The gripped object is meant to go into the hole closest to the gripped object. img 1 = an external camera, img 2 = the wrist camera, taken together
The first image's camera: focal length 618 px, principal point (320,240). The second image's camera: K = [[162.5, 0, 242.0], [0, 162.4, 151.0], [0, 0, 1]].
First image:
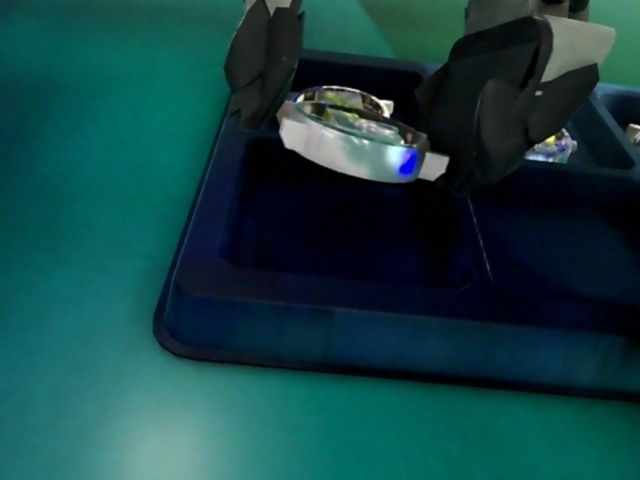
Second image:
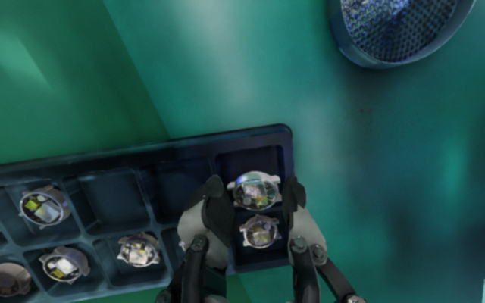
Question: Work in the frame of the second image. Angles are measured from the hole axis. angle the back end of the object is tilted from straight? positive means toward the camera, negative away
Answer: -13.5°

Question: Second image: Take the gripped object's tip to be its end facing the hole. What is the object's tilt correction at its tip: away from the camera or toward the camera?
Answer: The tip needs 13.5° away from the camera.

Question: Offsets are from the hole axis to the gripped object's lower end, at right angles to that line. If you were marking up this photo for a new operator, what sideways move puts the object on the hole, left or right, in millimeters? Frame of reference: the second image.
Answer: Left, 0.8 mm

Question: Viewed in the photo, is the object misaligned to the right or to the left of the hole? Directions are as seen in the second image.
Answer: Right

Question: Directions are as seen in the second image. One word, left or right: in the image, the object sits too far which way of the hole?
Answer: right

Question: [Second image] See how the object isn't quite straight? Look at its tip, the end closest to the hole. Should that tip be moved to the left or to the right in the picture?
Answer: Left

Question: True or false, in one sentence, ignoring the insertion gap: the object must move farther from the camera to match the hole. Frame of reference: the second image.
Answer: True, it must move farther from the camera.
